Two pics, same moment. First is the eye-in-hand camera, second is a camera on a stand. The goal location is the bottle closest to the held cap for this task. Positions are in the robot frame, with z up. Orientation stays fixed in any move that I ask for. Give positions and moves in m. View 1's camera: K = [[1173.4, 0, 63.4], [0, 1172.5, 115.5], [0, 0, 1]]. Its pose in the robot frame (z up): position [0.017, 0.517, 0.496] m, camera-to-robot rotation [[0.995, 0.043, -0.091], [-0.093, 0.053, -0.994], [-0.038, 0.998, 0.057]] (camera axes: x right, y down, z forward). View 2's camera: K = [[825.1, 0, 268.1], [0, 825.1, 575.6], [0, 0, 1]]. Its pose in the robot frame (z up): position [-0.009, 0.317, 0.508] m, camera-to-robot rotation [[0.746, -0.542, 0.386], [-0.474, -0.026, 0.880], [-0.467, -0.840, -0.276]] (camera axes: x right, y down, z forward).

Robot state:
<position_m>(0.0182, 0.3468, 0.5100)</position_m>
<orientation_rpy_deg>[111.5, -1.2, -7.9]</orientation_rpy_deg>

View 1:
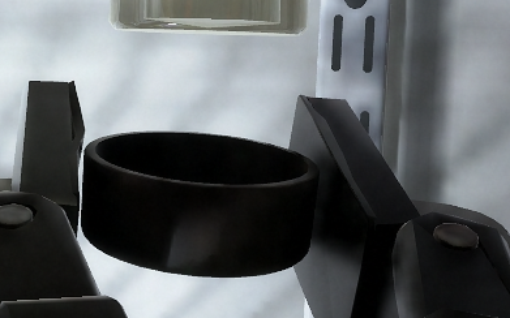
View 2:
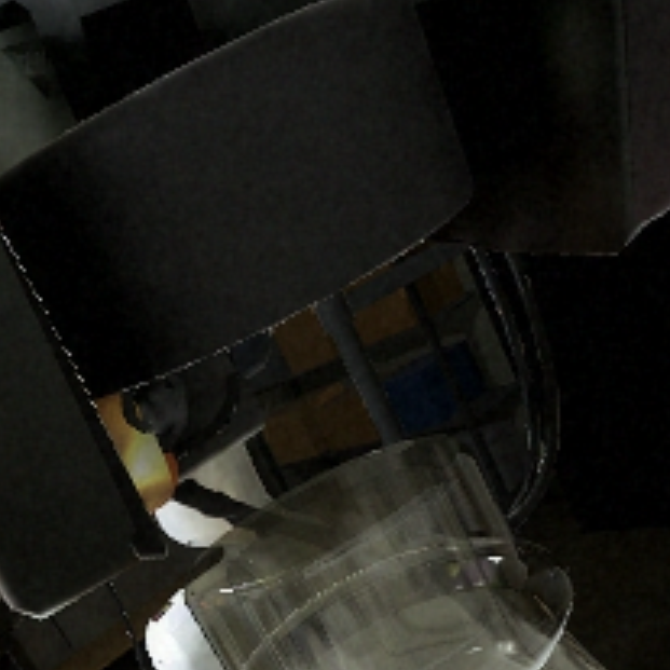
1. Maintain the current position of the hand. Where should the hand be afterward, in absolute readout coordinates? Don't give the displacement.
(0.0182, 0.3468, 0.5100)
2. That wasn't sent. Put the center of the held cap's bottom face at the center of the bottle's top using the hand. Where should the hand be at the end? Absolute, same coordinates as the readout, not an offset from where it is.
(0.0181, 0.3519, 0.4942)
